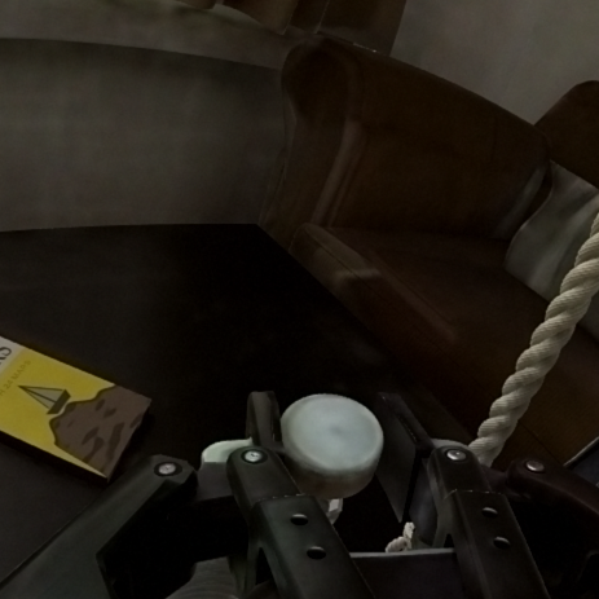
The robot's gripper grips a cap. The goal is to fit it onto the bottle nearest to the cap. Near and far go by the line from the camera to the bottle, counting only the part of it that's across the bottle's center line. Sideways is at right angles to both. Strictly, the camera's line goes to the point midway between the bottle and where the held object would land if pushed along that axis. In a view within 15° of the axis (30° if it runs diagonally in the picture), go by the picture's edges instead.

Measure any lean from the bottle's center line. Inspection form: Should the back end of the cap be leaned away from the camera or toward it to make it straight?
The back end should be leaned 12° away from the camera.

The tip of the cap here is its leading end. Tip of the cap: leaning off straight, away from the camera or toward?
Away

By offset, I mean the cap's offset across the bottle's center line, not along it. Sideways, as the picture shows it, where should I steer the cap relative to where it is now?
Further right

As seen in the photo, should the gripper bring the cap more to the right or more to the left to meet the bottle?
It should bring it more to the right.

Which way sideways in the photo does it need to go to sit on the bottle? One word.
right

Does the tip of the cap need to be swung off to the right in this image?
No.

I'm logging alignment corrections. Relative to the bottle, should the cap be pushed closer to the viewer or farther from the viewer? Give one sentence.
It should be pushed farther from the viewer.

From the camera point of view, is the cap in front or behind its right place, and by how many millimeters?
In front, 5.3 mm
